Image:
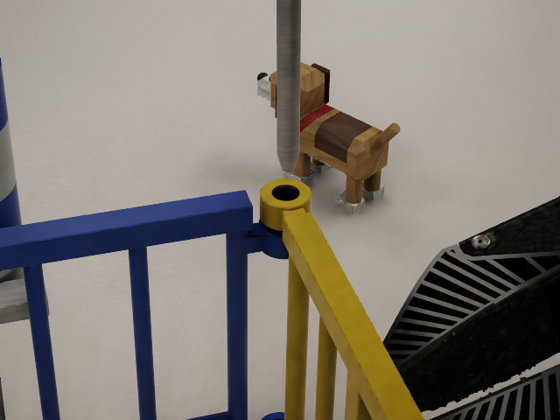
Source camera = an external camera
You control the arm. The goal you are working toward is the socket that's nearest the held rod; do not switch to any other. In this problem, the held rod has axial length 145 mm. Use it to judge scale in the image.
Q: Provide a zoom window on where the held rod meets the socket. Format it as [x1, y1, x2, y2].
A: [180, 30, 390, 240]
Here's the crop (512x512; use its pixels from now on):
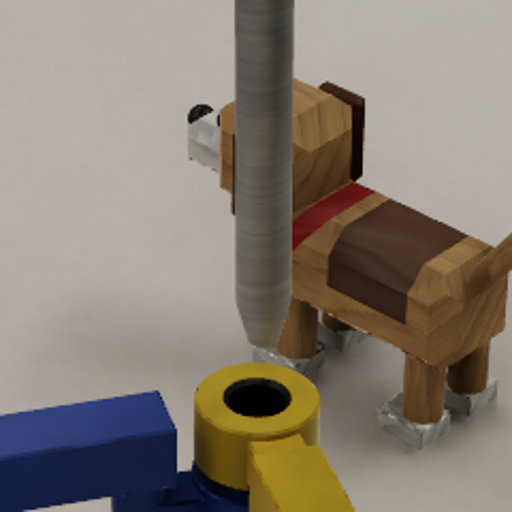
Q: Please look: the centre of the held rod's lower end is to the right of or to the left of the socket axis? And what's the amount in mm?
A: Right, 1 mm
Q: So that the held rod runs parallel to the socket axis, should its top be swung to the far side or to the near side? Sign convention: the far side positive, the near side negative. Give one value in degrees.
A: -1
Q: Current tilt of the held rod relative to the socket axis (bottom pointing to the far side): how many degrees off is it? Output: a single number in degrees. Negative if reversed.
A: -1
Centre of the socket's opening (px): (257, 397)
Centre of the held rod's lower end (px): (263, 338)
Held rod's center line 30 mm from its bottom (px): (264, 97)
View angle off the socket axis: 55 degrees
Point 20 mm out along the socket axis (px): (260, 245)
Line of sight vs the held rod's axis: 56 degrees
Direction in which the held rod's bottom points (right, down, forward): [0.00, 0.81, 0.58]
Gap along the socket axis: 9 mm
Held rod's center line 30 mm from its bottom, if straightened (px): (268, 98)
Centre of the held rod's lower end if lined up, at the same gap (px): (258, 330)
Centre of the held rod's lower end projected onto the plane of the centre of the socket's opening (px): (261, 406)
